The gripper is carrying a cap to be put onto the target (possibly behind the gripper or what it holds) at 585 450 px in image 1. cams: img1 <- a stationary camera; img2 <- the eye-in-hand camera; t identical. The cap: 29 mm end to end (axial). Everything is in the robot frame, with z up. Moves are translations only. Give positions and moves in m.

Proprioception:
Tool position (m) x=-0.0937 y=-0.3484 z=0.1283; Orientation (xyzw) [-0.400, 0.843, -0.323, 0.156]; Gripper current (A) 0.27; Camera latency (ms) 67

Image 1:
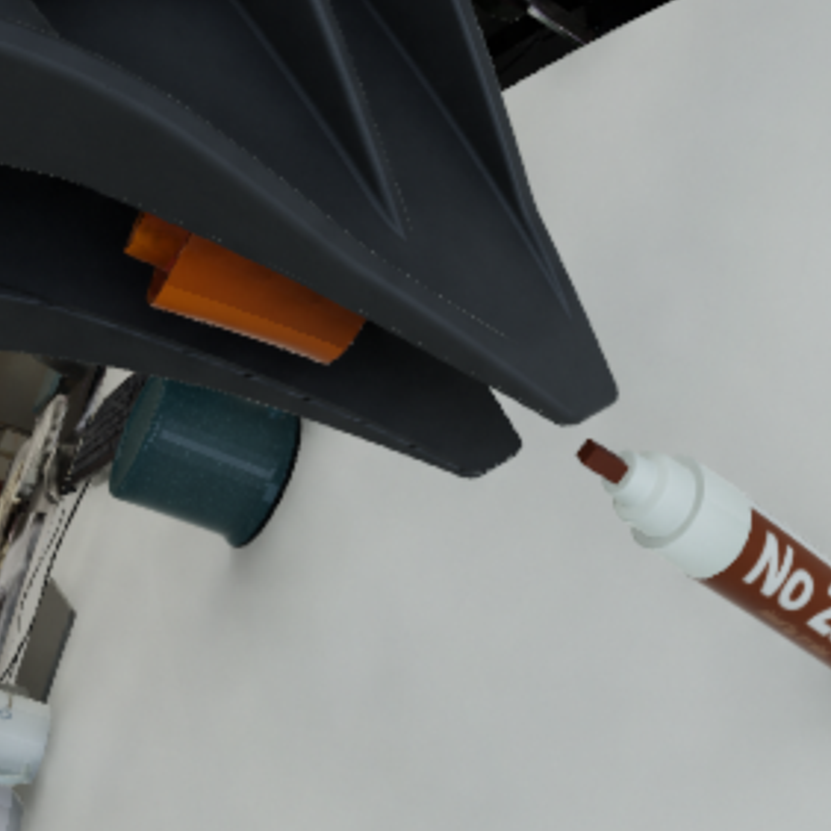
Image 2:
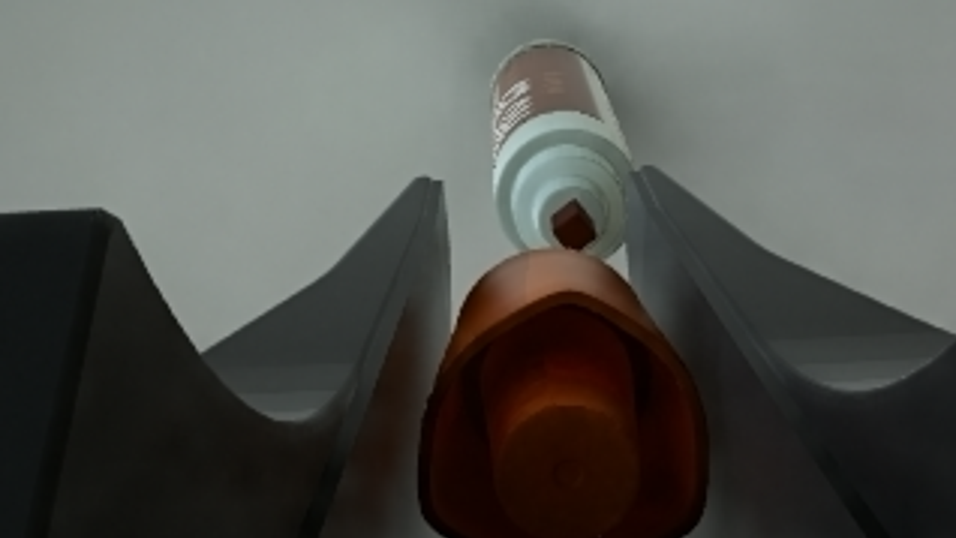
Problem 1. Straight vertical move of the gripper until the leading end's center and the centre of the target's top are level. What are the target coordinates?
x=-0.0937 y=-0.3484 z=0.0848
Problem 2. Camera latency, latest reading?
67 ms
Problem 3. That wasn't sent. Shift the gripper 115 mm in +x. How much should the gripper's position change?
x=0.1150 y=0.0000 z=0.0000
